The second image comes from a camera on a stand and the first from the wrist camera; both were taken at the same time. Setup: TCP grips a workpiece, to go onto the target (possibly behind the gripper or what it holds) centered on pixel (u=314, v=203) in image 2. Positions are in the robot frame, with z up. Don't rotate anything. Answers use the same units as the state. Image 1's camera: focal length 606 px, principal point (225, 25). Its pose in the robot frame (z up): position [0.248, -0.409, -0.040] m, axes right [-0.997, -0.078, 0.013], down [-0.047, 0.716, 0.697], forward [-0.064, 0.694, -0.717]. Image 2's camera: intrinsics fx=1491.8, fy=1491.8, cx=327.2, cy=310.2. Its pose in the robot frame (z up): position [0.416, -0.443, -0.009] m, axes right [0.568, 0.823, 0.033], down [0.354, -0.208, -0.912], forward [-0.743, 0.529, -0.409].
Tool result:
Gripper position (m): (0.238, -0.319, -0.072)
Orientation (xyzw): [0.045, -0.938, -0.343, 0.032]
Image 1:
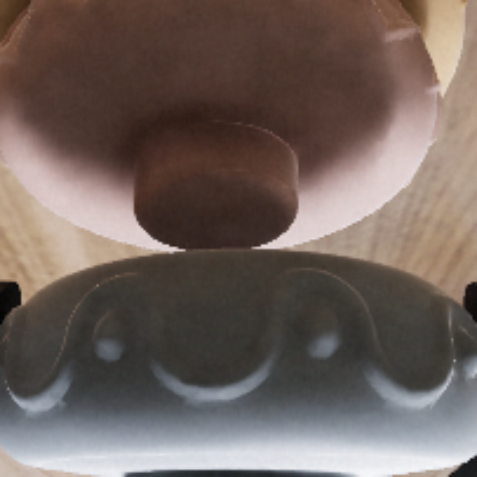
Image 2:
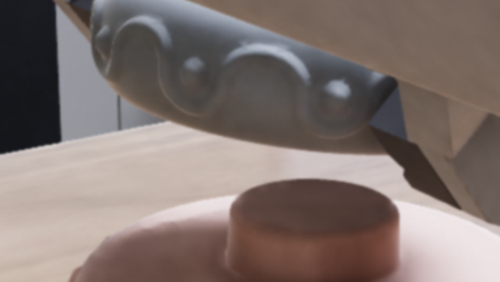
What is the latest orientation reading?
[0.045, -0.938, -0.343, 0.032]

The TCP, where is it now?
(0.238, -0.319, -0.072)

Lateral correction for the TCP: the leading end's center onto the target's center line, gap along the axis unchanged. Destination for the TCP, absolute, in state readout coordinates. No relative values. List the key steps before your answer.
Now at (0.238, -0.319, -0.072)
Move by (0.003, 0.002, 0.000)
x: 0.238 + 0.003 = 0.241
y: -0.319 + 0.002 = -0.317
z: -0.072 + 0.000 = -0.072
Answer: (0.241, -0.317, -0.072)
